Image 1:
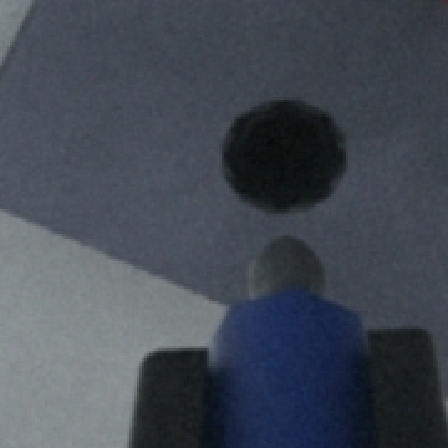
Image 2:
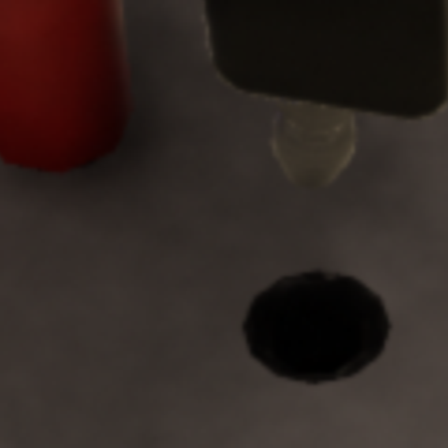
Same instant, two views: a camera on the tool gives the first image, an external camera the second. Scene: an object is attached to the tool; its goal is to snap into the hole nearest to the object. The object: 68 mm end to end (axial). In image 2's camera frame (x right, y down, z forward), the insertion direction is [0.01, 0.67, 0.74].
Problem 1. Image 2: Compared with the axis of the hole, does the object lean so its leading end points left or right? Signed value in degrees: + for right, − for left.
-5
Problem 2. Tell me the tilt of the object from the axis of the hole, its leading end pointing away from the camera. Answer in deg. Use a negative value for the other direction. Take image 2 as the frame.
+2
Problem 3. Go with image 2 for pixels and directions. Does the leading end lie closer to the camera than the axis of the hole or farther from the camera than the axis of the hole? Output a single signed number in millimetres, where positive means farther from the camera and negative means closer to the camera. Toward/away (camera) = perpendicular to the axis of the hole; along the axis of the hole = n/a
-0.1
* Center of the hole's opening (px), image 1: [284, 157]
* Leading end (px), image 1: [286, 253]
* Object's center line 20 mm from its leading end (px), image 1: [289, 371]
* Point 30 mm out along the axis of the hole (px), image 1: [287, 282]
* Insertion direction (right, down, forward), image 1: [-0.07, -0.33, 0.94]
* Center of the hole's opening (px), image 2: [316, 326]
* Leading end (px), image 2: [310, 171]
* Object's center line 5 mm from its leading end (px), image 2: [313, 137]
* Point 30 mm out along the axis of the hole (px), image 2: [307, 125]
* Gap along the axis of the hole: 23.7 mm
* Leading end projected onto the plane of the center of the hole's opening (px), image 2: [317, 326]
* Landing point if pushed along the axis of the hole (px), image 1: [284, 157]
